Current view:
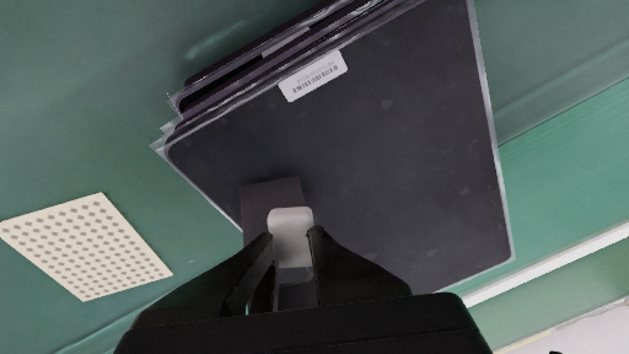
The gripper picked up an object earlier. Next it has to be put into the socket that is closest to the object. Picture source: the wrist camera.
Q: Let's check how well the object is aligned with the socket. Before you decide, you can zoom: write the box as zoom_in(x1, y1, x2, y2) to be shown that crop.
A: zoom_in(230, 180, 370, 320)
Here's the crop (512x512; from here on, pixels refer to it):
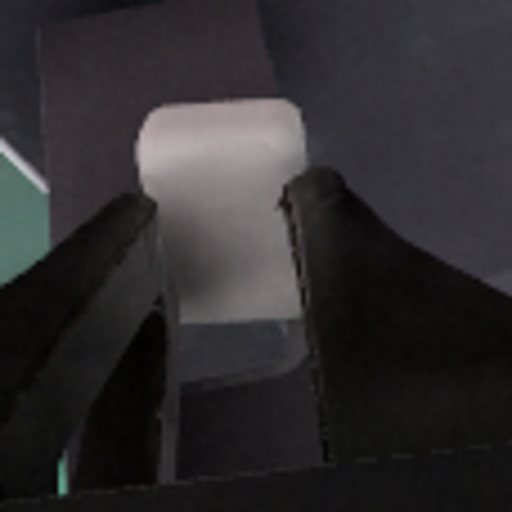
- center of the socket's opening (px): (192, 327)
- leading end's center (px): (247, 303)
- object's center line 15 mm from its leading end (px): (229, 198)
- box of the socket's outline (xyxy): [100, 267, 287, 392]
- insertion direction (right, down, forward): [0.08, 0.72, 0.69]
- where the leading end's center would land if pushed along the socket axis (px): (249, 314)
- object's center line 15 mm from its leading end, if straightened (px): (231, 228)
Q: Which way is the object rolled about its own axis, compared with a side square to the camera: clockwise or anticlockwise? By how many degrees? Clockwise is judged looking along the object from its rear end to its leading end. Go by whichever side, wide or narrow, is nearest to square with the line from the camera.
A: 11.4° clockwise
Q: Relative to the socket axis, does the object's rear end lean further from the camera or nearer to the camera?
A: further
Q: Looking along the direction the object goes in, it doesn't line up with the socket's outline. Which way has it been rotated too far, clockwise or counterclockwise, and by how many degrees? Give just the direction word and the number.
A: clockwise 12.3
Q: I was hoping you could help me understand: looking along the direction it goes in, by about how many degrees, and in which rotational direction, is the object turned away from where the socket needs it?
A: 12.3° clockwise
